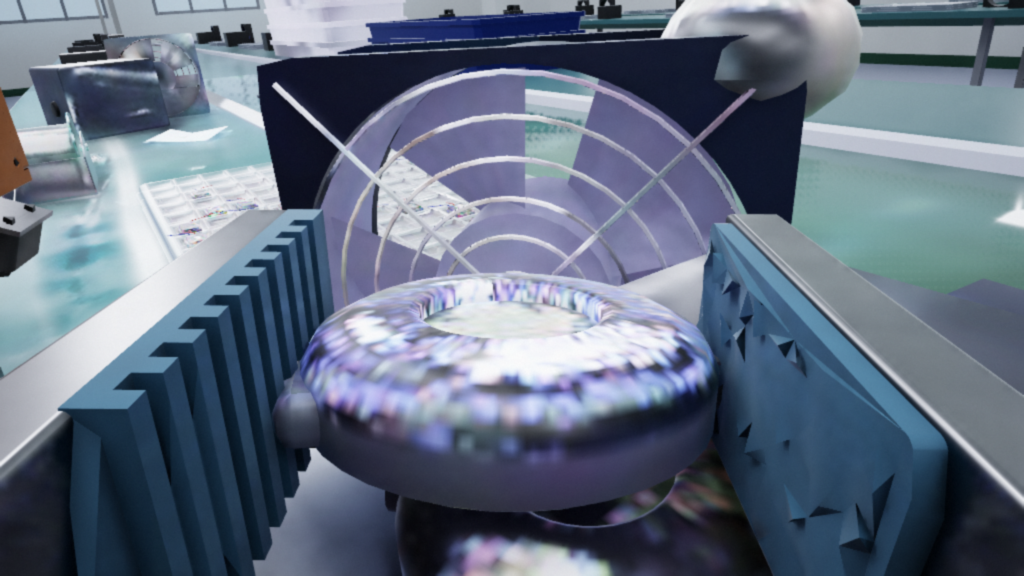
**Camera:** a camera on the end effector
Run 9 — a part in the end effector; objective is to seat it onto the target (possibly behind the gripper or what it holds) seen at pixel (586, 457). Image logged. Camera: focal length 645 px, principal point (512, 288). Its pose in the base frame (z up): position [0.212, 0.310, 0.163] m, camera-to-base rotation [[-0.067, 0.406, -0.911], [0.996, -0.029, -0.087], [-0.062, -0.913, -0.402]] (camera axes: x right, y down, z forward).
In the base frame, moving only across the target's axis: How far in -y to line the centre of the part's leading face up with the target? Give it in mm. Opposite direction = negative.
-8.7
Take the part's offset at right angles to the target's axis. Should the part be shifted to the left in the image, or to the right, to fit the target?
It should be shifted to the right.
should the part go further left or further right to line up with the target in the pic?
further right
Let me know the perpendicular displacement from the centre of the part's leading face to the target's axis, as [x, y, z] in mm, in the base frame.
[1.9, 8.7, 0.0]
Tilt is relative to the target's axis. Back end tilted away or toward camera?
away
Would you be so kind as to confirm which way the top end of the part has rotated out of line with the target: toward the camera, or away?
Away
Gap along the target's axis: 6.0 mm
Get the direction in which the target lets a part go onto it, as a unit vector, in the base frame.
[0.00, 0.00, -1.00]
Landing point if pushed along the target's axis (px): (512, 447)
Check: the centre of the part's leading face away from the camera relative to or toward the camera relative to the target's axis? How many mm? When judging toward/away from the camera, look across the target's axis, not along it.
2.3 mm away
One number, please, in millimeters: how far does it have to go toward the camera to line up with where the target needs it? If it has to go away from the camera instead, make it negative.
+2.3 mm
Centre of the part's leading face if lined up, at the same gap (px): (585, 414)
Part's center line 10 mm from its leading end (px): (510, 322)
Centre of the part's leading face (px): (509, 405)
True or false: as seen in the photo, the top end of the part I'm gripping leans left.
False
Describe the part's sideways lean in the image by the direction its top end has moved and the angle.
Right, 4°
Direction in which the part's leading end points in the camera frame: [-0.02, 0.96, 0.26]
